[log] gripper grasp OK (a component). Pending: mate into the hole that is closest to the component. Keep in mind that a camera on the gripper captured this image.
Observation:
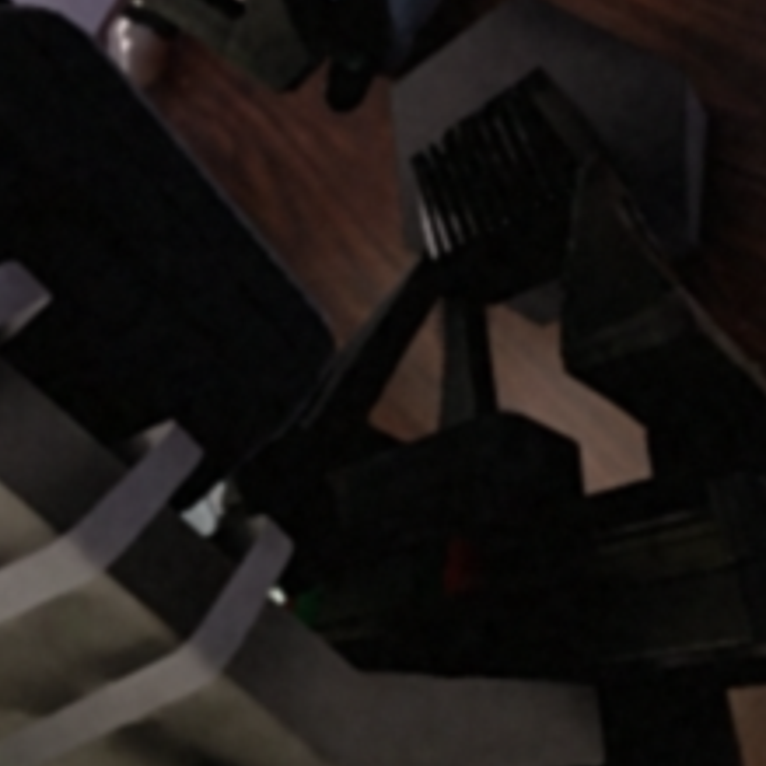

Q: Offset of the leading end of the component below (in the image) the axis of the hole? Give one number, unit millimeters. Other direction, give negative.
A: 2.8
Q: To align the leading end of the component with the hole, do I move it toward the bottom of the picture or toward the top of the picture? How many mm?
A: 2.8 mm up
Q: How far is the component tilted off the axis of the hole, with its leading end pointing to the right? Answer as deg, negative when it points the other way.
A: 0
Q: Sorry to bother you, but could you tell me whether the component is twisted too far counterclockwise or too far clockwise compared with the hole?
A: Clockwise
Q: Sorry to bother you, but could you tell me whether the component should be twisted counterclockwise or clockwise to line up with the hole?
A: Counterclockwise
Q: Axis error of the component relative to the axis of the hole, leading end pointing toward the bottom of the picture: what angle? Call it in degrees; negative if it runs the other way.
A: -9
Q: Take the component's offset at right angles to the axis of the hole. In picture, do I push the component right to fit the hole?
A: No
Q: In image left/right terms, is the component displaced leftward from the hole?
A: No
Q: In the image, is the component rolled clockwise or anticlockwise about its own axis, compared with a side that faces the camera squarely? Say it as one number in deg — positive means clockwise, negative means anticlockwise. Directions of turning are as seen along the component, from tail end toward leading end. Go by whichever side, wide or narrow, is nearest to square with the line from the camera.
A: 25
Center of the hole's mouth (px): (532, 166)
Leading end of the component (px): (515, 197)
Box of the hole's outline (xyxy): [433, 58, 637, 266]
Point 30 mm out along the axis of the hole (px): (509, 183)
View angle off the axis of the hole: 17°
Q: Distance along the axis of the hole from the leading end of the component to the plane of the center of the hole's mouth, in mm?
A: Can't tell exactly at this size: roughly 24 to 44 mm. A closer look would settle it.
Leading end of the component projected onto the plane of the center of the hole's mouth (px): (542, 174)
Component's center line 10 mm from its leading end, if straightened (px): (506, 206)
